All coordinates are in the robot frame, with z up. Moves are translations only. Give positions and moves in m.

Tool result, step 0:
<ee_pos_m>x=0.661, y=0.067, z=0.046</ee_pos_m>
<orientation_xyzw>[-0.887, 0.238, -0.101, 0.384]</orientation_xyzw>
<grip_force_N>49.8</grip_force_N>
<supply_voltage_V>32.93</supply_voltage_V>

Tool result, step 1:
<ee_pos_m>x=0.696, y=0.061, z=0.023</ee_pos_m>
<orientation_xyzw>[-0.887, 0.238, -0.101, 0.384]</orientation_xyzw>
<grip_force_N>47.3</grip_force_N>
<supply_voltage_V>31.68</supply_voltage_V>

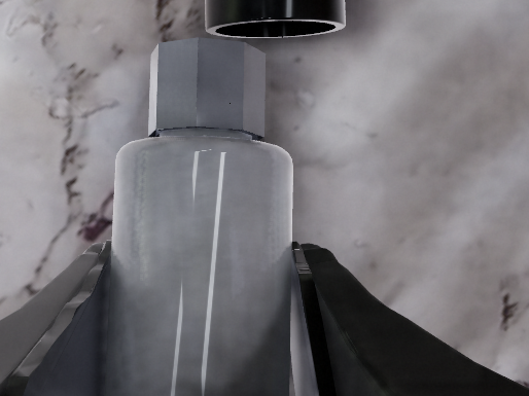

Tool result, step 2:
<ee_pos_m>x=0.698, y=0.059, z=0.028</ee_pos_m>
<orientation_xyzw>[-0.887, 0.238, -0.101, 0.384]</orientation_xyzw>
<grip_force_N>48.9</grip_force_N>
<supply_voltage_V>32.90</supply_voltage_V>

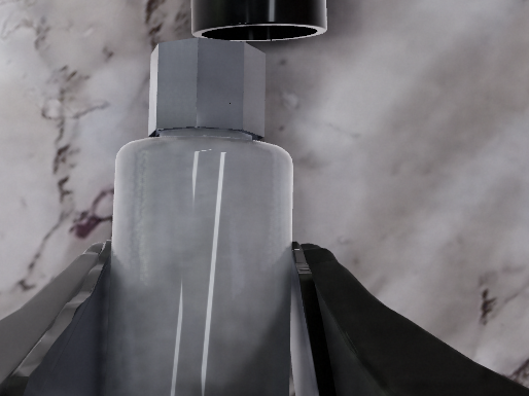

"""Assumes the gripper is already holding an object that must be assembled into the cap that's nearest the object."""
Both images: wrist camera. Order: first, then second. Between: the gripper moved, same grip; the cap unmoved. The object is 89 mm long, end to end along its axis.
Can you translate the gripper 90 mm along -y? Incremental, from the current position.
x=0.000, y=-0.090, z=0.000

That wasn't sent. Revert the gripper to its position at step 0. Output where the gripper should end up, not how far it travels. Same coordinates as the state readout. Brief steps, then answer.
Now at x=0.698, y=0.059, z=0.028
Move by x=-0.037, y=0.008, z=0.018
x: 0.698 - 0.037 = 0.661
y: 0.059 + 0.008 = 0.067
z: 0.028 + 0.018 = 0.046
Answer: x=0.661, y=0.067, z=0.046
